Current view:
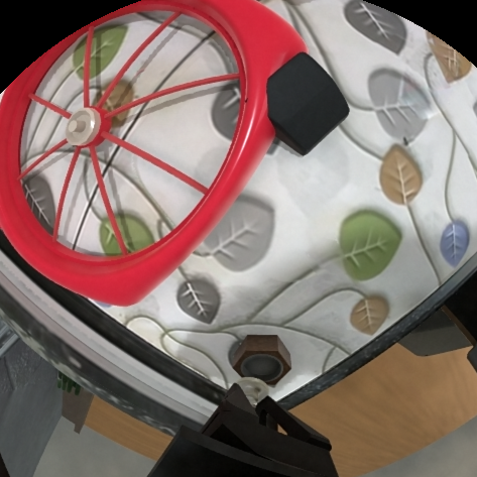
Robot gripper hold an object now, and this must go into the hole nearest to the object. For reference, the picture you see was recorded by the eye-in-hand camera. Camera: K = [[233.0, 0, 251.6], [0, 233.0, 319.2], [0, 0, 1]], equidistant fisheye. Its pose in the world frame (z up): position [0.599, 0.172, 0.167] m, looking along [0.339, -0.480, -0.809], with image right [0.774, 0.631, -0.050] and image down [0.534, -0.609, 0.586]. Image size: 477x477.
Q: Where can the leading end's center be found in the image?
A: (251, 388)
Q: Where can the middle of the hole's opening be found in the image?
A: (261, 369)
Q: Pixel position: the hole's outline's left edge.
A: (242, 368)
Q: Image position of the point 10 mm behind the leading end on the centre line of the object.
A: (249, 398)
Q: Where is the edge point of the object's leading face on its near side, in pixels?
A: (251, 376)
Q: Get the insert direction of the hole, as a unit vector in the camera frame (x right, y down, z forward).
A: [0.05, -0.59, 0.81]
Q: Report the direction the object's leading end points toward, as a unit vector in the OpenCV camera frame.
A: [0.14, -0.54, 0.83]
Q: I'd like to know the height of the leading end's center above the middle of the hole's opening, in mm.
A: 11.8 mm
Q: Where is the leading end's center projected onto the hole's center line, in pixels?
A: (261, 380)
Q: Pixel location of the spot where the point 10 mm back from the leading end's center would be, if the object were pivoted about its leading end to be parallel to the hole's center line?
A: (250, 398)
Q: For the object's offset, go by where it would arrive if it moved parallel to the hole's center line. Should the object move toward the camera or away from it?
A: toward
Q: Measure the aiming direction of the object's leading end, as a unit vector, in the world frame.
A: [0.10, 0.01, -0.99]
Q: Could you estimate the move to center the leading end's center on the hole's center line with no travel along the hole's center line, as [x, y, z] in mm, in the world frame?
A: [-1.1, 14.2, 0.0]
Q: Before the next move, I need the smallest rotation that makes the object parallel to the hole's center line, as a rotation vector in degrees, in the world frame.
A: [-1, 6, 0]
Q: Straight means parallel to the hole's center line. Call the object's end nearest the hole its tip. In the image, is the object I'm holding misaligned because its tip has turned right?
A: Yes
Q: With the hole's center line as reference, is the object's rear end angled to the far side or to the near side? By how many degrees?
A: Near side, 3 degrees
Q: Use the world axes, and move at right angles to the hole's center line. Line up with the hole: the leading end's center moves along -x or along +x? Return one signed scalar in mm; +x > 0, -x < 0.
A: -1.1
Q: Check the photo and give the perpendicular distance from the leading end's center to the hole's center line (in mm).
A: 14.3 mm
